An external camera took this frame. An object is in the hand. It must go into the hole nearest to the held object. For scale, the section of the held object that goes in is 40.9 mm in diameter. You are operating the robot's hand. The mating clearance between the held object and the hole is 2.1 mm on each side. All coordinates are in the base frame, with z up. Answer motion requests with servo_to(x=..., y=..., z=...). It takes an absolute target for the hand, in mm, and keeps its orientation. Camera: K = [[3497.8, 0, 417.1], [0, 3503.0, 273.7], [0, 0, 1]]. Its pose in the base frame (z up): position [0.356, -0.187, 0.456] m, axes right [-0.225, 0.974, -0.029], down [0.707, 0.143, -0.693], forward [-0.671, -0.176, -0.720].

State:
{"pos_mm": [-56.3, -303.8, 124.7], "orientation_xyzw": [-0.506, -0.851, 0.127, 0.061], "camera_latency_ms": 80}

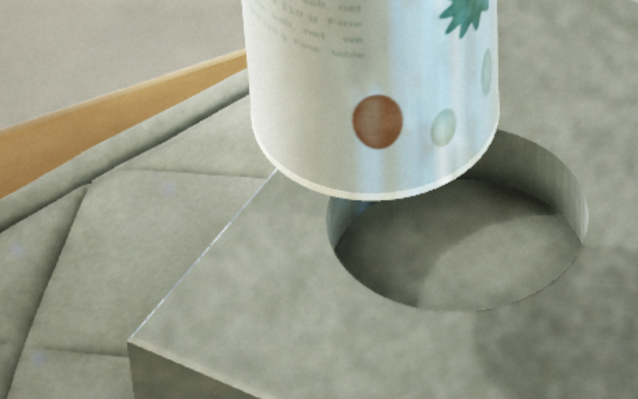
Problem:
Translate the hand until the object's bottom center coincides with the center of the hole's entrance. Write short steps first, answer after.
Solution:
Now at [-56.3, -303.8, 124.7]
Move by [-8.2, 11.3, -29.7]
x: -56.3 - 8.2 = -64.5
y: -303.8 + 11.3 = -292.5
z: 124.7 - 29.7 = 95.0
Answer: servo_to(x=-64.5, y=-292.5, z=95.0)

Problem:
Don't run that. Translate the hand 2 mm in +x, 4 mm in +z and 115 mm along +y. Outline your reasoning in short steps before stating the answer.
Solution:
Now at [-56.3, -303.8, 124.7]
Move by [2.0, 115.0, 4.0]
x: -56.3 + 2.0 = -54.3
y: -303.8 + 115.0 = -188.8
z: 124.7 + 4.0 = 128.7
Answer: servo_to(x=-54.3, y=-188.8, z=128.7)
